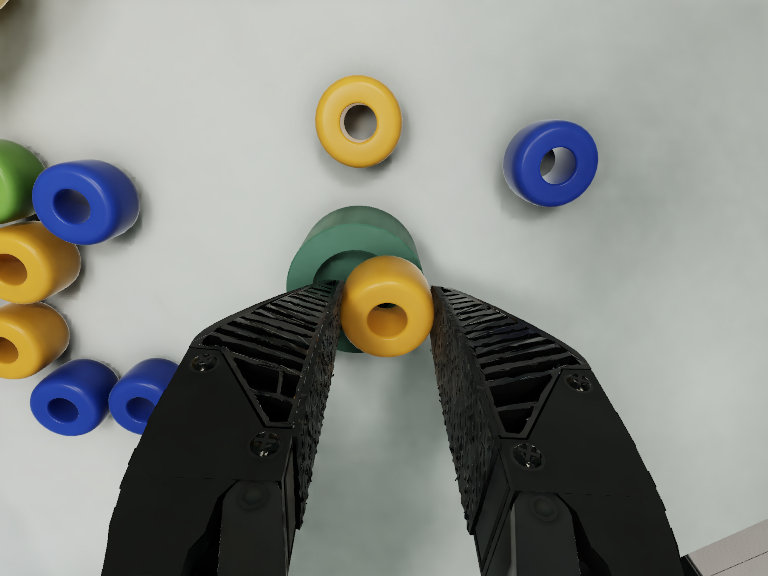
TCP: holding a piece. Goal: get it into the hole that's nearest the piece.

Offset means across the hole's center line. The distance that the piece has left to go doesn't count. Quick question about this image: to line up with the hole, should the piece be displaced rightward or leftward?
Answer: It should be displaced leftward.
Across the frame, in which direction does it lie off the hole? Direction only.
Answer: right
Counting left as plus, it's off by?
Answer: -9.9 mm
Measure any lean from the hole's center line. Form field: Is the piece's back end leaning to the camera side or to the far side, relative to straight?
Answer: The back end leans 5° to the far side.
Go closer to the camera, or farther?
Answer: Farther.
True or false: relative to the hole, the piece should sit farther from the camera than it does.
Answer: True
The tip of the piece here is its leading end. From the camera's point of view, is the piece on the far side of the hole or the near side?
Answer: The near side
